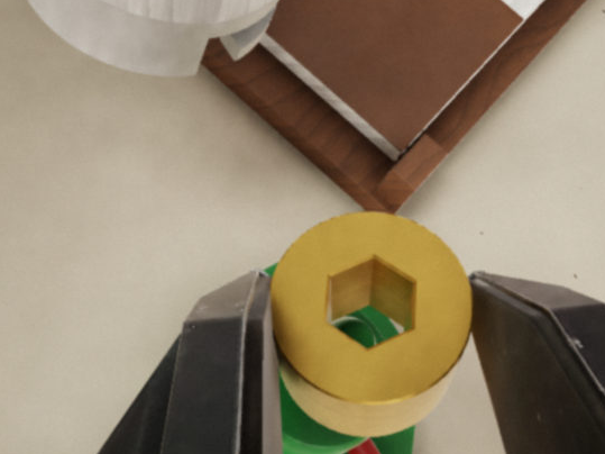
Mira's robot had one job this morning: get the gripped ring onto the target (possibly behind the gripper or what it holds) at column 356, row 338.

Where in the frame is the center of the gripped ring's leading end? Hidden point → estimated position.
(366, 345)
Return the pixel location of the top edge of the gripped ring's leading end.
(364, 264)
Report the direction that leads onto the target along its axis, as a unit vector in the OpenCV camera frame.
[-0.32, 0.46, 0.83]
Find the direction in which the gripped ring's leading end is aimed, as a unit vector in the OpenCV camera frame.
[0.00, 0.51, 0.86]
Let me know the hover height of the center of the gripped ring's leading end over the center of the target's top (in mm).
5 mm
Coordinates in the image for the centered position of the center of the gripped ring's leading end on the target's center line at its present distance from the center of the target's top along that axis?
(368, 327)
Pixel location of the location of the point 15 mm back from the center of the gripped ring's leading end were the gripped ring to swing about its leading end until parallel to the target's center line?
(406, 312)
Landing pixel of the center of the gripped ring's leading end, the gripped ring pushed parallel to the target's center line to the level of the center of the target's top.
(353, 356)
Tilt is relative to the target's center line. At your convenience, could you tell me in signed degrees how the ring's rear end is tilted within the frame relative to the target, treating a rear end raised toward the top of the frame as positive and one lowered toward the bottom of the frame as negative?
+1.7°
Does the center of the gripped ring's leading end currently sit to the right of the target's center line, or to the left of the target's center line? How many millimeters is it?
0 mm
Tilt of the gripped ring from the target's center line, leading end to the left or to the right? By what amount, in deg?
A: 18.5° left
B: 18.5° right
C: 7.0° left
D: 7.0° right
B
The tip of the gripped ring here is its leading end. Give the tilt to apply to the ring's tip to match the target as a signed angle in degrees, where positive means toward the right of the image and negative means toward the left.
-18.5°
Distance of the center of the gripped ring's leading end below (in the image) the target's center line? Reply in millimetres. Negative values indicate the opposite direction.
3
